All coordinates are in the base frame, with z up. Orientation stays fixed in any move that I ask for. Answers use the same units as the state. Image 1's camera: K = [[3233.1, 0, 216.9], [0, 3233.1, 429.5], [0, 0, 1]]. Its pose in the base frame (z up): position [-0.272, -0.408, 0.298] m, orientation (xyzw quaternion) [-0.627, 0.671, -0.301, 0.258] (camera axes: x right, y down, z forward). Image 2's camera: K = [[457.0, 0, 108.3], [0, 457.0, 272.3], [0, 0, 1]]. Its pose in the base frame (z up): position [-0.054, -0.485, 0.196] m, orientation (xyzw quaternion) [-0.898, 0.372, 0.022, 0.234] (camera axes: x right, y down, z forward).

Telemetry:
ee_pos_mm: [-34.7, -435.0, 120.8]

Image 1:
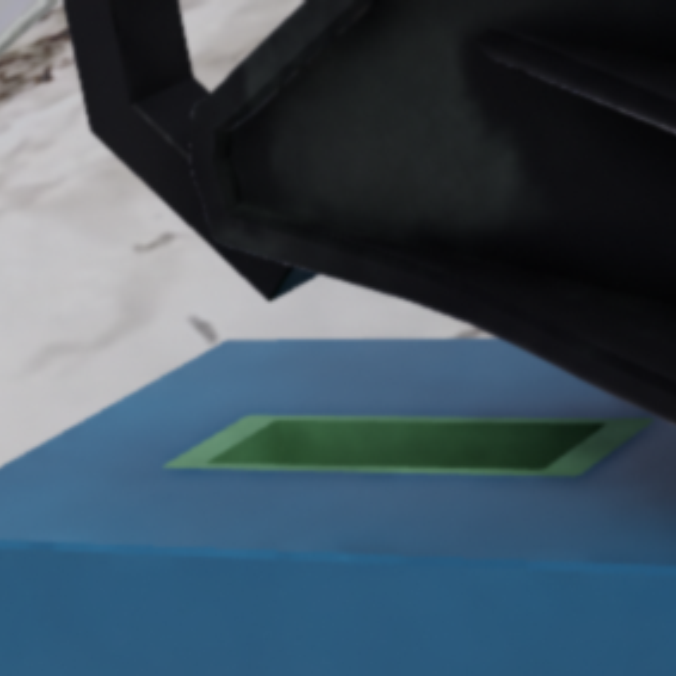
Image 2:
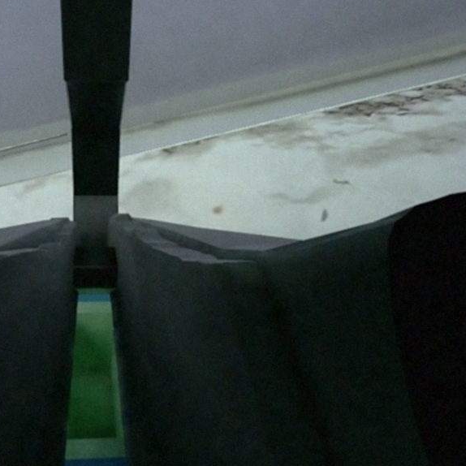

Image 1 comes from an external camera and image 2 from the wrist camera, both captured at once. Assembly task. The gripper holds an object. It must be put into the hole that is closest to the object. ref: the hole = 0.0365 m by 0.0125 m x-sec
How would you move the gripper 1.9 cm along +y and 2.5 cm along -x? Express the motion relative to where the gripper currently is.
[-25.0, 19.0, 0.0]
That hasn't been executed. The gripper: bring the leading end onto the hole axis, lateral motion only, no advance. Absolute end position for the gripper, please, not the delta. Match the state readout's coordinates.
[-39.5, -441.4, 124.6]
